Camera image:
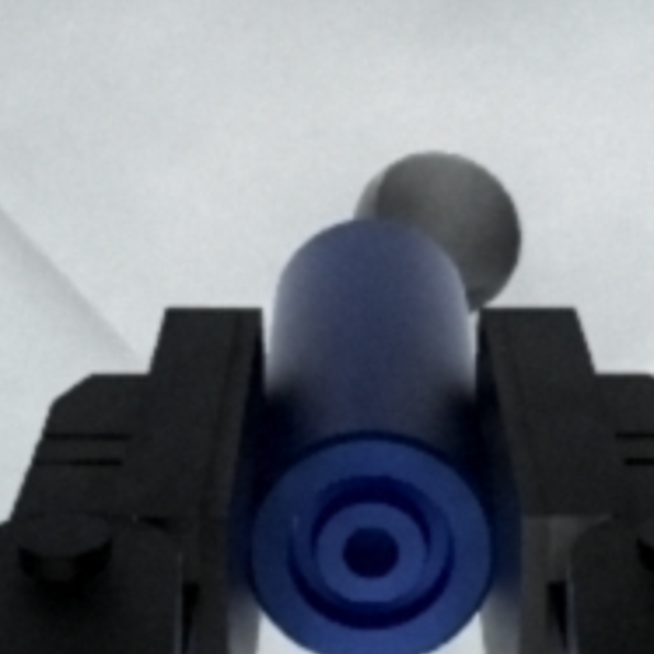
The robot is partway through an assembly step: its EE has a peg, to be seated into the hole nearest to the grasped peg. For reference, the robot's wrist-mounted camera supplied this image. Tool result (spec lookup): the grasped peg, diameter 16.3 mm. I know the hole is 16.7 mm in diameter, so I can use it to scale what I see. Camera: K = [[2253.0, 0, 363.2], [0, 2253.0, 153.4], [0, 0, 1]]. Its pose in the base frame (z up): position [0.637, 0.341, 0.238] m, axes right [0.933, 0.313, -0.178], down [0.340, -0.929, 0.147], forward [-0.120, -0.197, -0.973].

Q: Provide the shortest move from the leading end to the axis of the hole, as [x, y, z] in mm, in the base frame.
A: [0.4, 0.2, 0.0]
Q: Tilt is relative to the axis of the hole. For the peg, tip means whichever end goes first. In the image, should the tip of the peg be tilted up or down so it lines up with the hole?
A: down
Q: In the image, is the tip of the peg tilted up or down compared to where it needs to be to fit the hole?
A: up
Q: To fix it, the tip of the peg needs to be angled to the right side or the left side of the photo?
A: It needs to be angled to the right side.
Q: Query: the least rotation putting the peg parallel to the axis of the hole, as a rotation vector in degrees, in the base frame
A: [-2, -12, 0]
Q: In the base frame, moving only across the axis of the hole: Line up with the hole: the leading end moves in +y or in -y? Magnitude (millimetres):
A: 0 mm
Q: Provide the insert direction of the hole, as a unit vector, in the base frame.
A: [0.00, 0.00, -1.00]
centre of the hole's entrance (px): (435, 235)
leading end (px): (370, 309)
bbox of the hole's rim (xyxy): [352, 152, 519, 318]
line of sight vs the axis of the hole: 14°
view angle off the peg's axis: 19°
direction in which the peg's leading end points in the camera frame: [0.00, -0.25, 0.97]
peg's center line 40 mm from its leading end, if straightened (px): (265, 436)
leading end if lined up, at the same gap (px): (375, 308)
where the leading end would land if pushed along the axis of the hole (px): (430, 236)
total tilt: 12°
